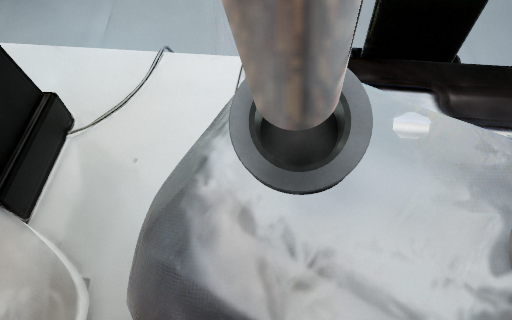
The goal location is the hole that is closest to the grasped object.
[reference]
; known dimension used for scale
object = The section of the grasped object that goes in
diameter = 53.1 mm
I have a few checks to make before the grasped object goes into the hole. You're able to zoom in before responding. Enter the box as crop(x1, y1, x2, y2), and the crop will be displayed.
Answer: crop(130, 0, 420, 290)
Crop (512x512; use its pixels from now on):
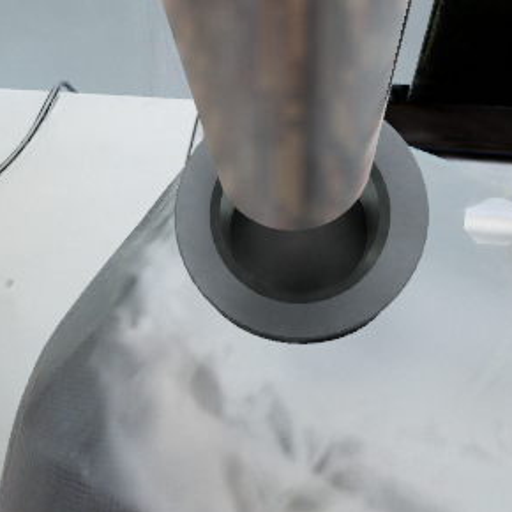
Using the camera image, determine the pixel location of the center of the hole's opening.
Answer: [298, 212]
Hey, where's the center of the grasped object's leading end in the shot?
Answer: [292, 158]
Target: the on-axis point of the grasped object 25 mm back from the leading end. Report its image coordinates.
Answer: [291, 120]
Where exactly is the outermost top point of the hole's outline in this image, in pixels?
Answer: [297, 134]
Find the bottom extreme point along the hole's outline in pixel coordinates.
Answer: [299, 293]
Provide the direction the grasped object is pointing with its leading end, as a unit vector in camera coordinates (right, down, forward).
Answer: [0.13, 0.25, 0.96]
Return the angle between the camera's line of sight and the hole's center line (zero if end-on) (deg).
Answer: 12
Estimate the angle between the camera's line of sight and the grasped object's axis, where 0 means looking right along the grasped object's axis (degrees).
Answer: 26
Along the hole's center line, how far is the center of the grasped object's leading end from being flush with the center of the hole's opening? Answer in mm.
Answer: Hard to tell from nearly end-on: roughly 0 to 19 mm. A side view would help.
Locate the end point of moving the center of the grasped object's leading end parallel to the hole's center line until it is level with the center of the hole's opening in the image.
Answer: [292, 164]
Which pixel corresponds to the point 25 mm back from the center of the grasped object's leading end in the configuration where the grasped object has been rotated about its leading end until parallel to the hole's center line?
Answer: [292, 133]
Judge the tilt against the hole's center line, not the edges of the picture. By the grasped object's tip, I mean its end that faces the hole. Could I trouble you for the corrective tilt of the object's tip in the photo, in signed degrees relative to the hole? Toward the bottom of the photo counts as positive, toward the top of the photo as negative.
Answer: -9°
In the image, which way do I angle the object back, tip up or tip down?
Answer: Tip up
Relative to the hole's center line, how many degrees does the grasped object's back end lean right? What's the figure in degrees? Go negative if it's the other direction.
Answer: -1
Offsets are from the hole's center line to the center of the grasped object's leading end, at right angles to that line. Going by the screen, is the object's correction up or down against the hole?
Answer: The correction is down on the screen.
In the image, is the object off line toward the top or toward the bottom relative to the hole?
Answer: Toward the top
